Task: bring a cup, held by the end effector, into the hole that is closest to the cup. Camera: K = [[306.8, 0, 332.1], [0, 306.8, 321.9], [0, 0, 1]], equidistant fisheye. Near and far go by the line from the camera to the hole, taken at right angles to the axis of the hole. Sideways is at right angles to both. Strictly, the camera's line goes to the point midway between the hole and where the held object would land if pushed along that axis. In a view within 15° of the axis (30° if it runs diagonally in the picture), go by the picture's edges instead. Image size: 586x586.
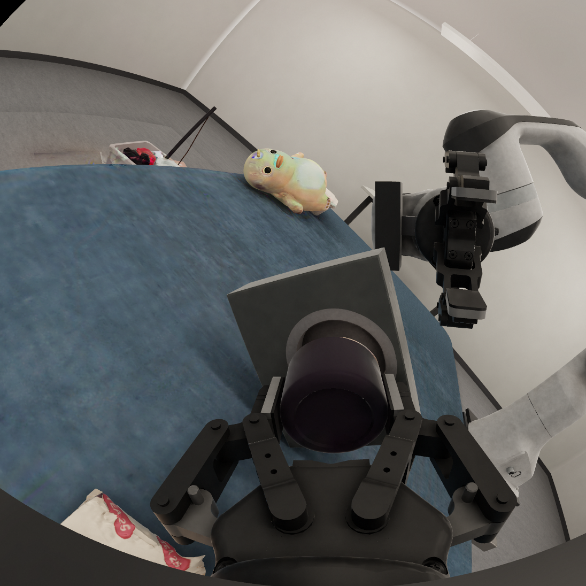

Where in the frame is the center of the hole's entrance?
x=339, y=363

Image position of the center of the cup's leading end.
x=334, y=376

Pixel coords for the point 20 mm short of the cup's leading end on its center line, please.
x=334, y=395

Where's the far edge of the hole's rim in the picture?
x=323, y=395

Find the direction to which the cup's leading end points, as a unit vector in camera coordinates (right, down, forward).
[0.01, -0.38, 0.93]

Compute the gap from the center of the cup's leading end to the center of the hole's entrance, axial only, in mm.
11

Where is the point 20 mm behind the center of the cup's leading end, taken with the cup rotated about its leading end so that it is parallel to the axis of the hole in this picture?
x=325, y=394

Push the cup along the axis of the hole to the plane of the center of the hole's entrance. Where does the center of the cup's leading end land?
x=338, y=368

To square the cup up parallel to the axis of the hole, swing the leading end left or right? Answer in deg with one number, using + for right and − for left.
14

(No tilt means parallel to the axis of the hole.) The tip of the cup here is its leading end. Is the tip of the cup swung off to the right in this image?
No.

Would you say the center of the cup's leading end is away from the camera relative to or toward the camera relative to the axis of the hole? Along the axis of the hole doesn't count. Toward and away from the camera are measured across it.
Away
